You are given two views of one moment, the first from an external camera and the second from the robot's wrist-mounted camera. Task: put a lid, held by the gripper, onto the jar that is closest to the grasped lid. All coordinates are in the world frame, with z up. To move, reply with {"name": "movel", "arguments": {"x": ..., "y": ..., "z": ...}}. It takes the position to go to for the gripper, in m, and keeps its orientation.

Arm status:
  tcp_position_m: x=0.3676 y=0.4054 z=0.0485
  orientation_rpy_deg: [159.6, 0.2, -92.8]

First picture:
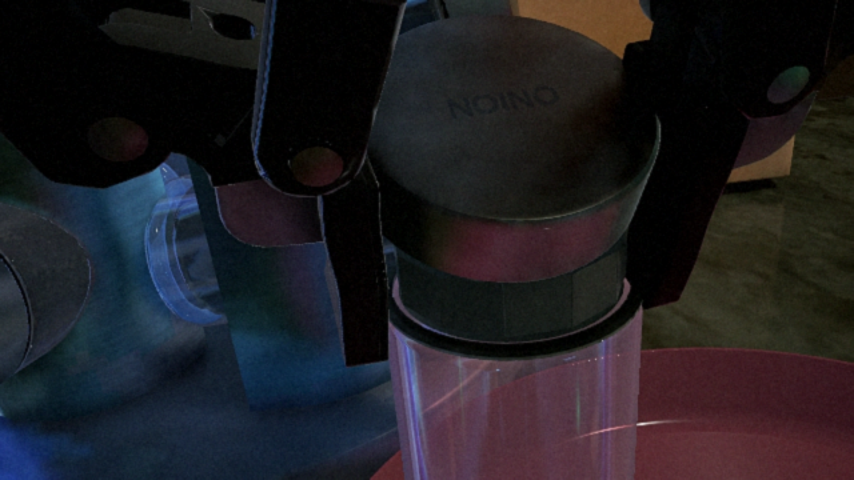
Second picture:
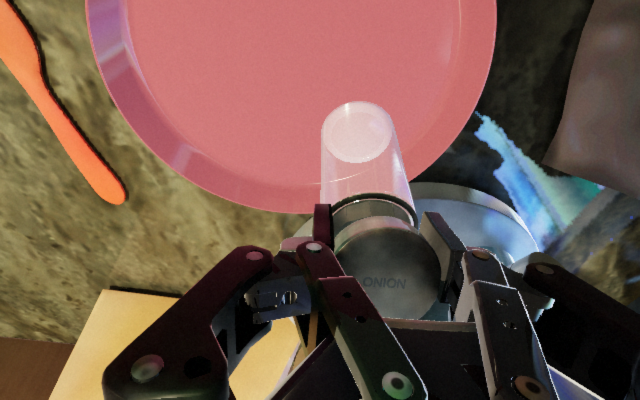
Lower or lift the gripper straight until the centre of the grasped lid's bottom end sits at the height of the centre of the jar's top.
{"name": "movel", "arguments": {"x": 0.3676, "y": 0.4054, "z": 0.0378}}

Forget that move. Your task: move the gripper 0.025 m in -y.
{"name": "movel", "arguments": {"x": 0.3676, "y": 0.3804, "z": 0.0485}}

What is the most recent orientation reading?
[159.6, 0.2, -92.8]
